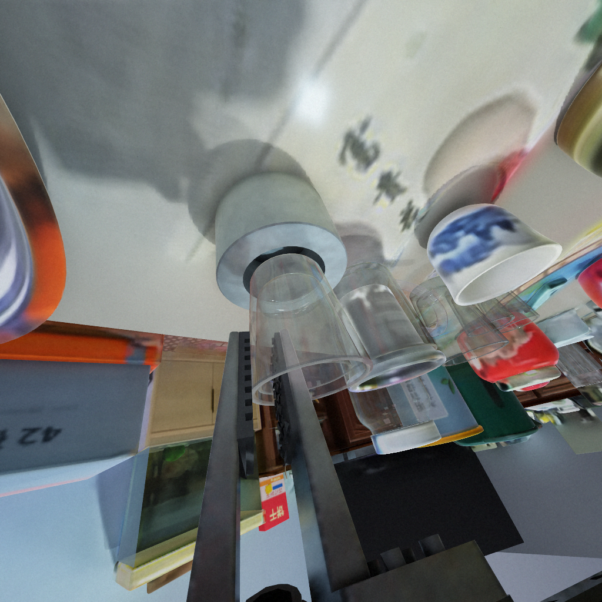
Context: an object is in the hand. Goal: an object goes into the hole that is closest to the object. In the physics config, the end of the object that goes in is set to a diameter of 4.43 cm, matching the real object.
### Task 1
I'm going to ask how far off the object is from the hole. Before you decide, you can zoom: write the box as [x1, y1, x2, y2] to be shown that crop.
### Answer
[180, 190, 400, 410]
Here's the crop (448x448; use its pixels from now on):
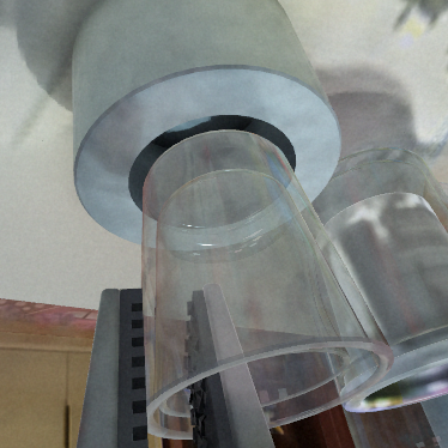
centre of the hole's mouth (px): (214, 180)
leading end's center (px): (217, 184)
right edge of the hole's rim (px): (296, 160)
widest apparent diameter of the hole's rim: 170 px
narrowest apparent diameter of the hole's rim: 110 px
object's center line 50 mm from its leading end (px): (263, 369)
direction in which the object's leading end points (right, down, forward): [-0.22, -0.78, 0.59]
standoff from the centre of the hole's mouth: 3 mm
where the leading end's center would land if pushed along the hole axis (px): (215, 175)
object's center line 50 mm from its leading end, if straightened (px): (263, 373)
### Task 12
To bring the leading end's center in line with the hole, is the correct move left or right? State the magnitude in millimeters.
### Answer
0 mm
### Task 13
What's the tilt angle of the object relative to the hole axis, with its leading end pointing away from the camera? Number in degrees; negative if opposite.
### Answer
3
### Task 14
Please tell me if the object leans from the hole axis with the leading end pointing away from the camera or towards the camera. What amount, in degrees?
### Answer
away, 3°
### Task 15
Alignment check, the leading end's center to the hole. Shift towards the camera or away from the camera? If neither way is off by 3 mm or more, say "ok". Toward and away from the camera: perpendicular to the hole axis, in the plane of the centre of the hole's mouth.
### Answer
ok
